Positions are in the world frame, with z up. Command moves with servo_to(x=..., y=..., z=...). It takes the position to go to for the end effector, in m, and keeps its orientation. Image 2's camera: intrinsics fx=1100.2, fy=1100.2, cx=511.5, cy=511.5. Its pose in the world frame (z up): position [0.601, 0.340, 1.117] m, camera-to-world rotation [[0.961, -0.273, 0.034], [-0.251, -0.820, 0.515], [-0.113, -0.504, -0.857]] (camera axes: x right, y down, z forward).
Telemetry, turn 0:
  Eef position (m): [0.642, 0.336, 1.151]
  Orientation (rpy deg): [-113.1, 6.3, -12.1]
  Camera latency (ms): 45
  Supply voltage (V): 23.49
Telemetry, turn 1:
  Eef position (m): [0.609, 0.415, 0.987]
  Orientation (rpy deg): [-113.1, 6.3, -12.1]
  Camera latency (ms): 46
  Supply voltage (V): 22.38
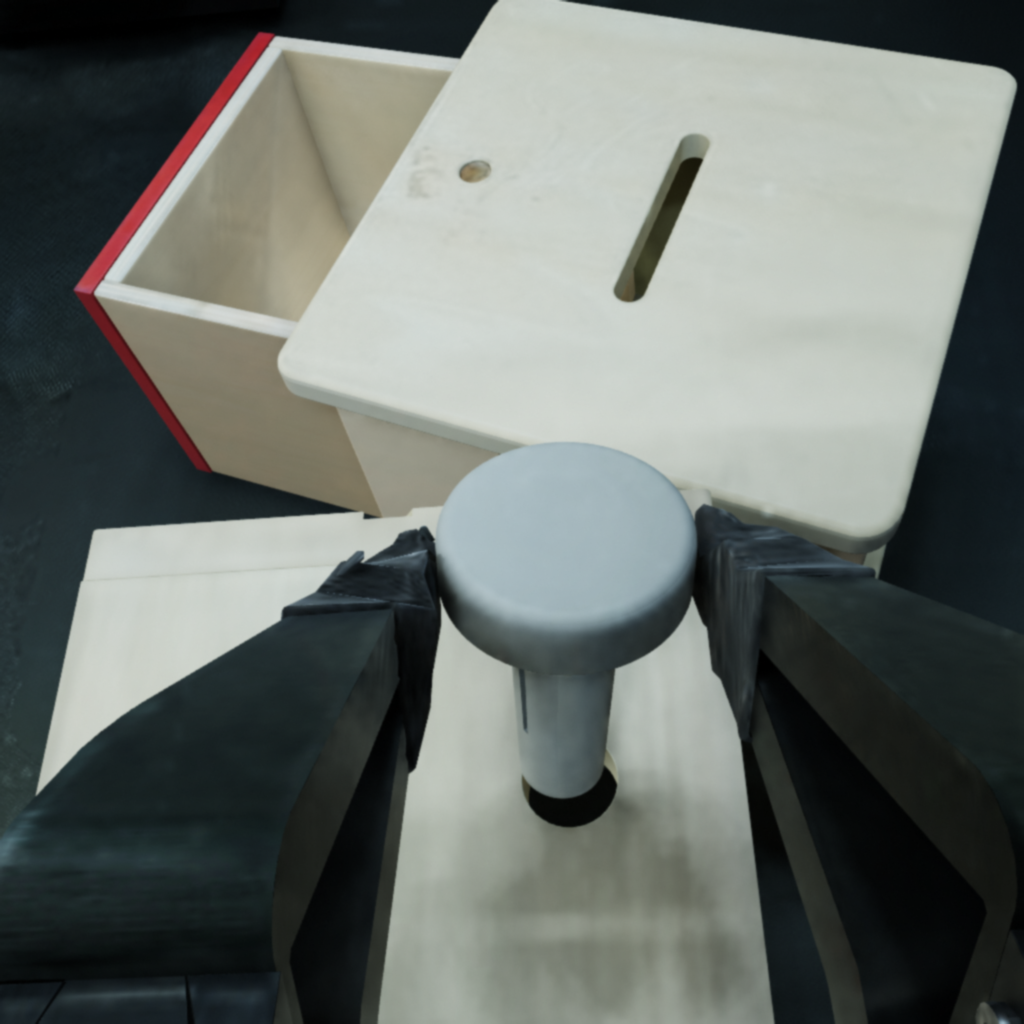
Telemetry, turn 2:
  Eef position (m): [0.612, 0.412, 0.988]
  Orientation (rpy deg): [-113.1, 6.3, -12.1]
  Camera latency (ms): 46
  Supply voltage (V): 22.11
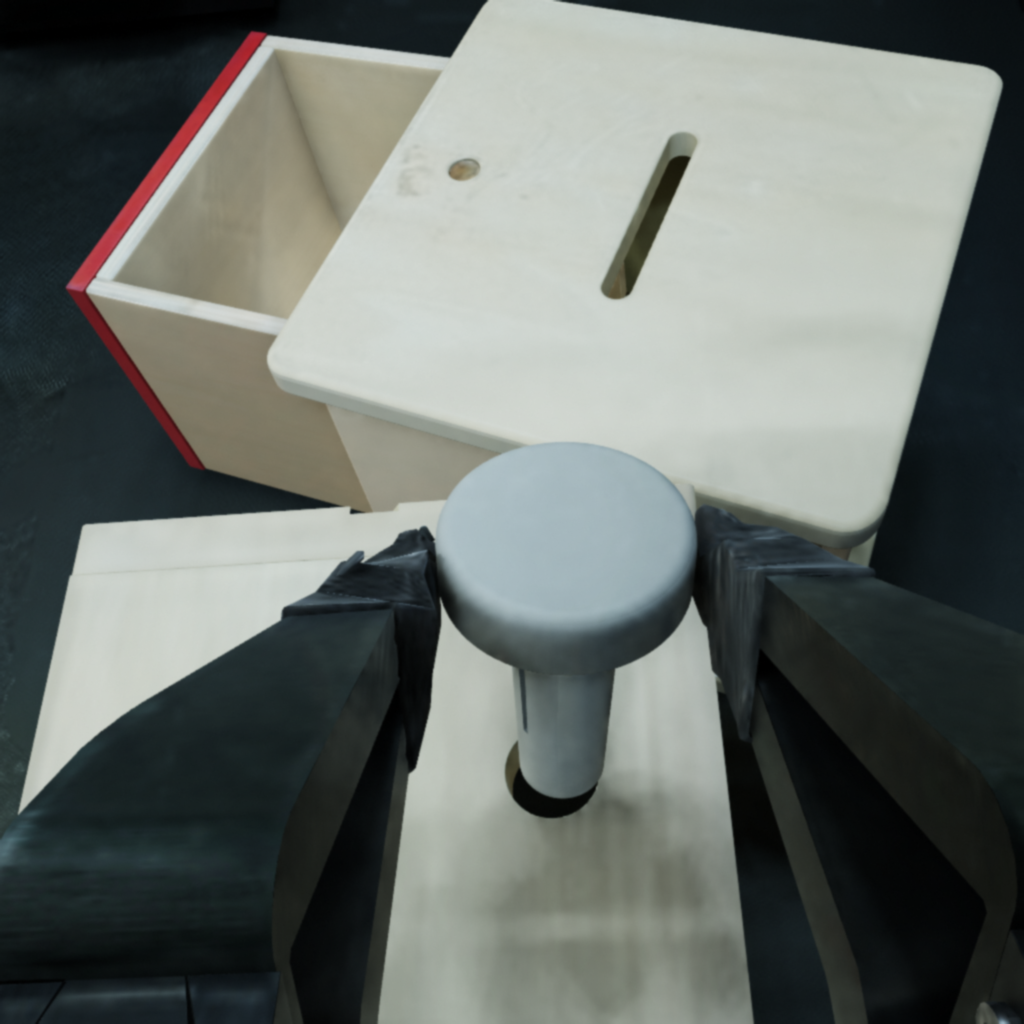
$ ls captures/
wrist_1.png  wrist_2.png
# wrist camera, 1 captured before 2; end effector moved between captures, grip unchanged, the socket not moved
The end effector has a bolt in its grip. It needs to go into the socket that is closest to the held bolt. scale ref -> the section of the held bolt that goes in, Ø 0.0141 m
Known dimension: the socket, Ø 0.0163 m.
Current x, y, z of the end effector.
[0.612, 0.412, 0.988]
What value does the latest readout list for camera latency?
46 ms
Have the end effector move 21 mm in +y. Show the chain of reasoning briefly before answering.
Now at [0.612, 0.412, 0.988]
Move by [0.000, 0.021, 0.000]
x: 0.612 + 0.000 = 0.612
y: 0.412 + 0.021 = 0.433
z: 0.988 + 0.000 = 0.988
Final answer: servo_to(x=0.612, y=0.433, z=0.988)
